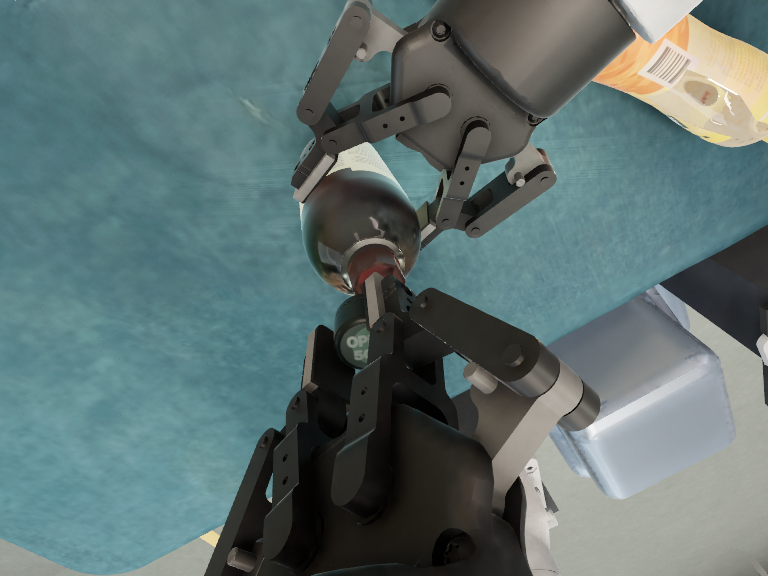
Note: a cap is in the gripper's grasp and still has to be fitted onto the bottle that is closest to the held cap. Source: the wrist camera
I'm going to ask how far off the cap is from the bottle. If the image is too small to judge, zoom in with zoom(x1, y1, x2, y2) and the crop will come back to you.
zoom(270, 220, 440, 390)
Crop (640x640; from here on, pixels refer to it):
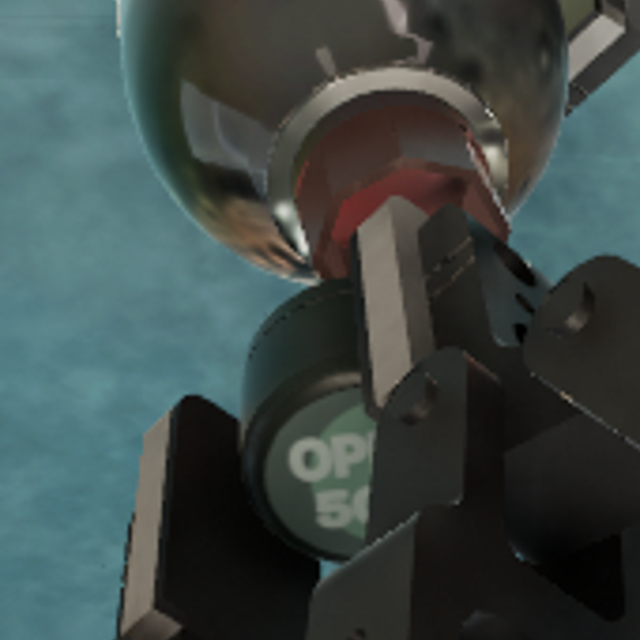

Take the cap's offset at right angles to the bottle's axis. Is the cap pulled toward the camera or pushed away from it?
pushed

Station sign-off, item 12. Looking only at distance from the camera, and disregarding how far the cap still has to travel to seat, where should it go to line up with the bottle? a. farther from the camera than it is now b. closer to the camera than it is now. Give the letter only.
b
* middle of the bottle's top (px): [412, 246]
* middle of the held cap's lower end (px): [365, 377]
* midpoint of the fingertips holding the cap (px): [333, 388]
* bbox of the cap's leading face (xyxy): [241, 272, 487, 475]
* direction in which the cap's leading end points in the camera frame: [-0.08, -0.51, 0.86]
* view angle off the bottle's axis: 32°
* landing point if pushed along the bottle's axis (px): [355, 341]
